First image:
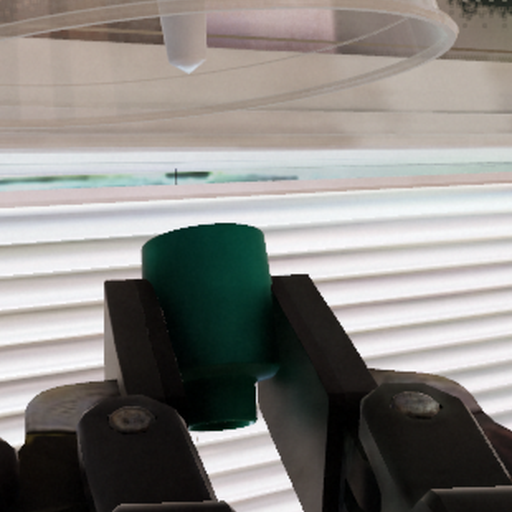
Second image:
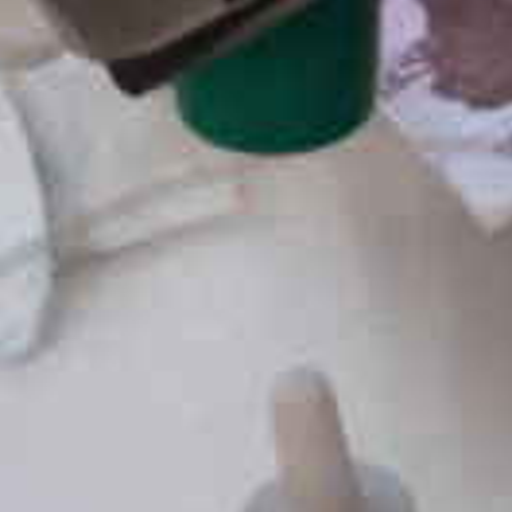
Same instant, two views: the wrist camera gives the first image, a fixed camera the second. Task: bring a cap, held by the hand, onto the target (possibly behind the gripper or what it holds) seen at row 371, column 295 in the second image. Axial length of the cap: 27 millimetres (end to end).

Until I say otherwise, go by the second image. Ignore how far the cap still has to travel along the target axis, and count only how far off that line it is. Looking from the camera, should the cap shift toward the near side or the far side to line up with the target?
Far side

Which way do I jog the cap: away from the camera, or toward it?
away

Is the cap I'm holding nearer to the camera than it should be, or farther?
It's nearer than it should be.

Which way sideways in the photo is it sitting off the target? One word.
right

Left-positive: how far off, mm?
-4.2 mm

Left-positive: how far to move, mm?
4.2 mm

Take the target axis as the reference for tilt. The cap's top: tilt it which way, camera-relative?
Away from the camera.

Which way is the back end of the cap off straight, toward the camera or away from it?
Toward the camera, by 11°.

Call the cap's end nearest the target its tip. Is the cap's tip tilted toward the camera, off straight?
No.

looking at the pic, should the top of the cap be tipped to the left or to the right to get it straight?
left

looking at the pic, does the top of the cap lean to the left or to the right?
right

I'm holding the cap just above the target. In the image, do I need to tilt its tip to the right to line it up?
Yes
